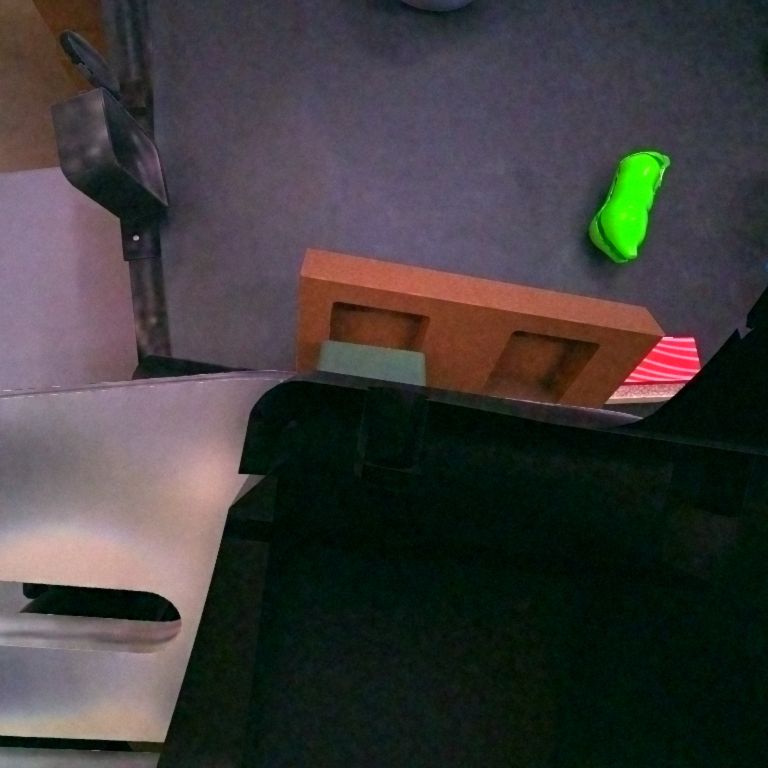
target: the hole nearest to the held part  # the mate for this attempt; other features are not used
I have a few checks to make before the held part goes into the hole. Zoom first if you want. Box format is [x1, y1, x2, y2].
[250, 250, 470, 470]
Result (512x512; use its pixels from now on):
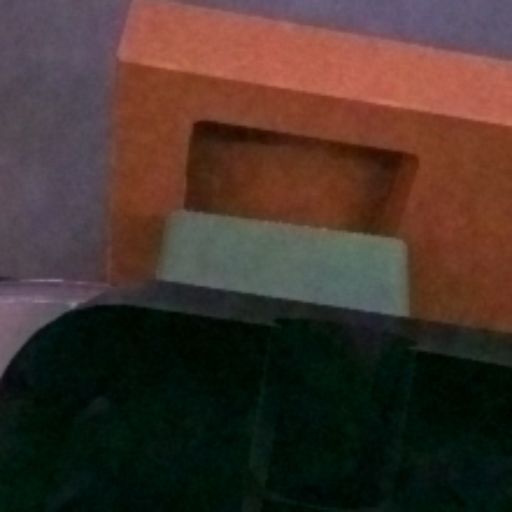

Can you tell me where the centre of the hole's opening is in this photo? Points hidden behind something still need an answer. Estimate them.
[289, 224]

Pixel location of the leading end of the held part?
[275, 298]

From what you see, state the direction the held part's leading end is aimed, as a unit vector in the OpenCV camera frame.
[0.04, -0.79, 0.62]

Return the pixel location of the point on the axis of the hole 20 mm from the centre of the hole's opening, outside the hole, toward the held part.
[286, 305]

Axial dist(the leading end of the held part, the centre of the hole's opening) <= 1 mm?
No

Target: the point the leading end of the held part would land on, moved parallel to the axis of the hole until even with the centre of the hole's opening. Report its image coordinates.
[278, 232]

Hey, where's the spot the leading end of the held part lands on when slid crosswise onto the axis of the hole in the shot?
[286, 290]

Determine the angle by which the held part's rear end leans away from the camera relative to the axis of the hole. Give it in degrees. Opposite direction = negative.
6

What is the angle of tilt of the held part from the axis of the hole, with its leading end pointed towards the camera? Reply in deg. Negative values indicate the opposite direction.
6

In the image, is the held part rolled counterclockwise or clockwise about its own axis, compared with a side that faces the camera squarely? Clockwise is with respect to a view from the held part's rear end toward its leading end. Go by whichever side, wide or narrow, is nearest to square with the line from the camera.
Clockwise

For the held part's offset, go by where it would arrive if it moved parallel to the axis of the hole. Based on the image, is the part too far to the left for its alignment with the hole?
Yes

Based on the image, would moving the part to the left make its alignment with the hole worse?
Yes

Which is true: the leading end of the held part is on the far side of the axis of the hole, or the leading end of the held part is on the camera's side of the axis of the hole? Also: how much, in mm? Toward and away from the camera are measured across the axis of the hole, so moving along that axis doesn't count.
Far side, 2 mm

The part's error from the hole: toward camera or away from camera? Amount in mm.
Away from camera, 2 mm.

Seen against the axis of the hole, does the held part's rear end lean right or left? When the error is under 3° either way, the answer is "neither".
neither

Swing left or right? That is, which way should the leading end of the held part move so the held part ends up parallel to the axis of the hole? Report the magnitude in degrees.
Left, 1°
